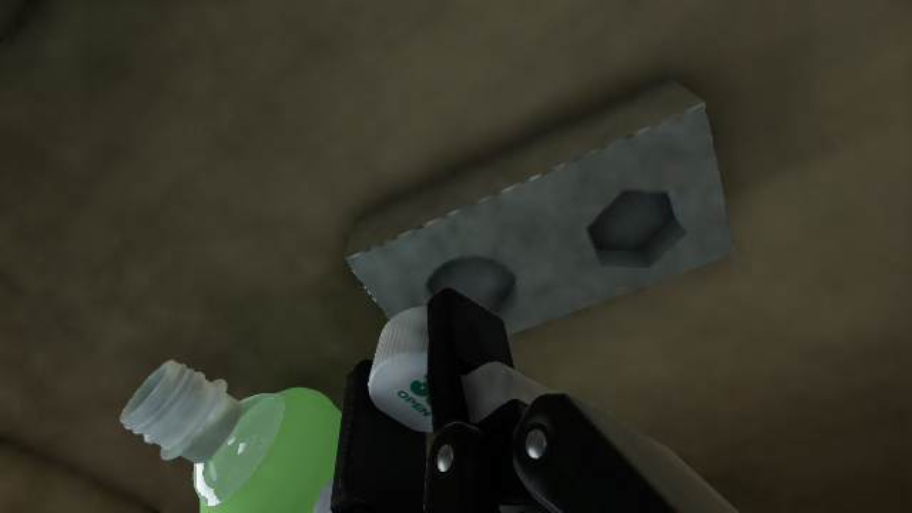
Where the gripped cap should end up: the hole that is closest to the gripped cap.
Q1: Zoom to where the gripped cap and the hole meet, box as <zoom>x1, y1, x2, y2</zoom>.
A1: <zoom>270, 140, 600, 470</zoom>
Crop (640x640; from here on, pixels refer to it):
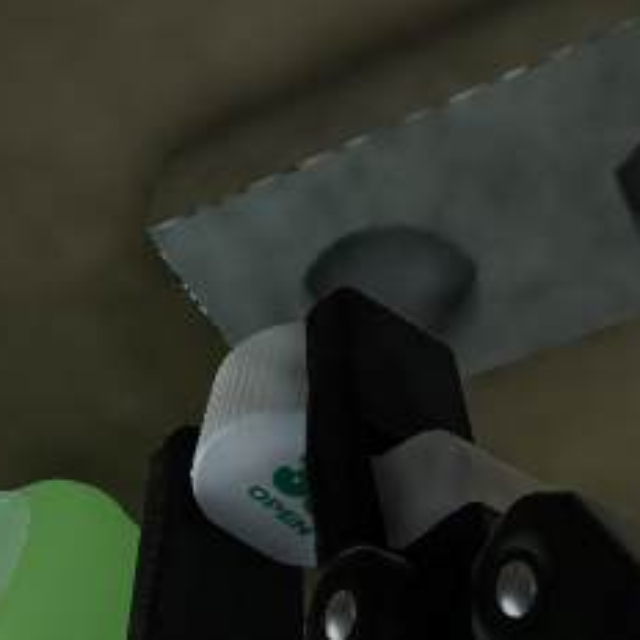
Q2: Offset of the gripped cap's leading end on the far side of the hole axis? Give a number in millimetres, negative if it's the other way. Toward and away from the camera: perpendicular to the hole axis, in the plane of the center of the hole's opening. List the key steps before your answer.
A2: Leading end at (321, 404), hole at (392, 300)
Gap along the axis ≈ 32.3 mm
Pushed straight in, it lands at (324, 265)
Its miss has a component of 36.8 px closer to the camera
Scale that way ≈ 4.74 px/mm
Offset = 36.8 / 4.74 = 7.8 mm
=> -7.8
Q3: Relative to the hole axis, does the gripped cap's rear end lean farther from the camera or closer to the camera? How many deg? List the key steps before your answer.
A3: If it were straight, the gripped cap would be seen about 45° from end-on
It's seen about 45° from end-on
Its rear end leans 45 - 45 = 0°
=> 0°
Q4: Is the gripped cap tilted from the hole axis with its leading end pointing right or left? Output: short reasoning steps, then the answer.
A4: Leading end at (321, 404)
10 mm back along its center line: (313, 459)
If it were straight, that would be at (320, 459)
The difference has a component of 6.6 px left
At about 7.73 px/mm, that's 6.6 / 7.73 = 0.9 mm
Its rear end leans asin(0.9 / 10) = 5° that way, so its leading end points right
=> right
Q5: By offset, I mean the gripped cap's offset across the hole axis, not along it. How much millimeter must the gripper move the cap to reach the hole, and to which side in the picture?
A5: 11.2 mm to the right
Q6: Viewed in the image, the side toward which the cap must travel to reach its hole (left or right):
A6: Right
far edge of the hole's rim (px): (392, 369)
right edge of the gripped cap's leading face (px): (430, 408)
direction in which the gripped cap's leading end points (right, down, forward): [0.07, -0.56, 0.82]
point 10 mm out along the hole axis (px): (395, 339)
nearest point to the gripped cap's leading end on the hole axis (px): (402, 442)
